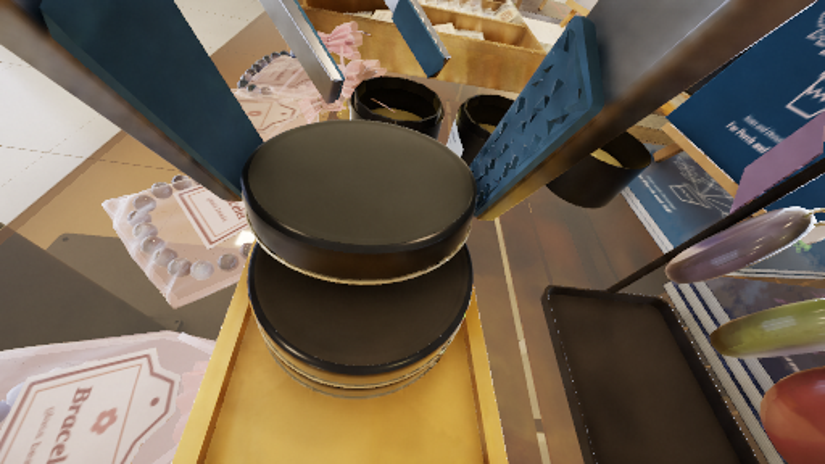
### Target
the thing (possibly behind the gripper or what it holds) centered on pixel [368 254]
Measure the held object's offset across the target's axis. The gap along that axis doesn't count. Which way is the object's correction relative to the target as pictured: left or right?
Right

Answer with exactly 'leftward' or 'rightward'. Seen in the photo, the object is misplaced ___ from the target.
leftward

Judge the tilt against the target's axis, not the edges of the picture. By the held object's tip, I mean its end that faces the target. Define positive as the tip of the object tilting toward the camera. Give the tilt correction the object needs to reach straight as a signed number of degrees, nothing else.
-8

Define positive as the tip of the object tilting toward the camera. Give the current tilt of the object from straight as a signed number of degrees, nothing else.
8

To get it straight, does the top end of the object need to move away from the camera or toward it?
Toward

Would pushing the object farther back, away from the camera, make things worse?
Yes
